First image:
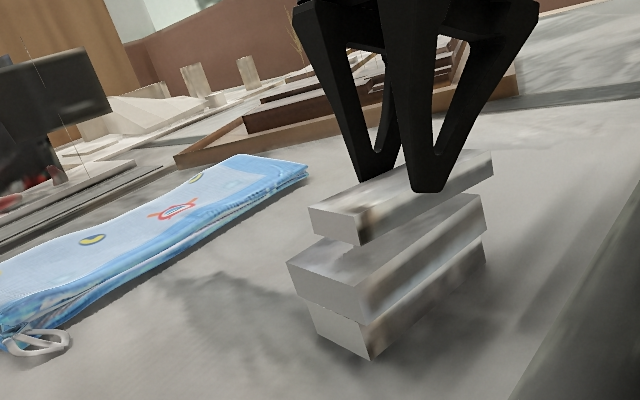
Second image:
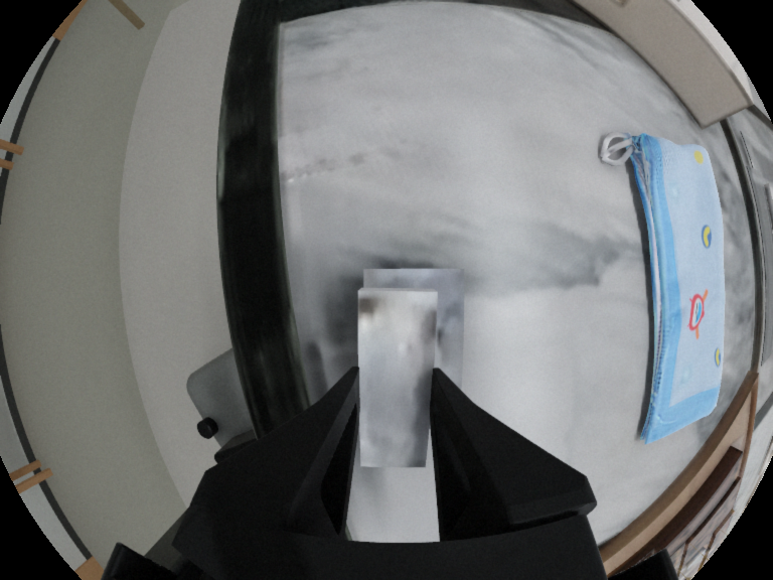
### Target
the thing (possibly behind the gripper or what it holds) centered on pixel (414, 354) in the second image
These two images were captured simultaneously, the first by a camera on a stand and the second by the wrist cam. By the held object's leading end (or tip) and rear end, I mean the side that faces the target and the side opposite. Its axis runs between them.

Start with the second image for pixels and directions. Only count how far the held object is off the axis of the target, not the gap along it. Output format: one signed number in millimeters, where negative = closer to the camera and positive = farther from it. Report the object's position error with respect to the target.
8
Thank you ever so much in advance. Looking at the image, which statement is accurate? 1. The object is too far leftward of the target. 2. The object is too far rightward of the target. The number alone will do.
1
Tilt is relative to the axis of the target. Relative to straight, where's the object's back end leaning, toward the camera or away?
It's leaning away from the camera.
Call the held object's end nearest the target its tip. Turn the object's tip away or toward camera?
away
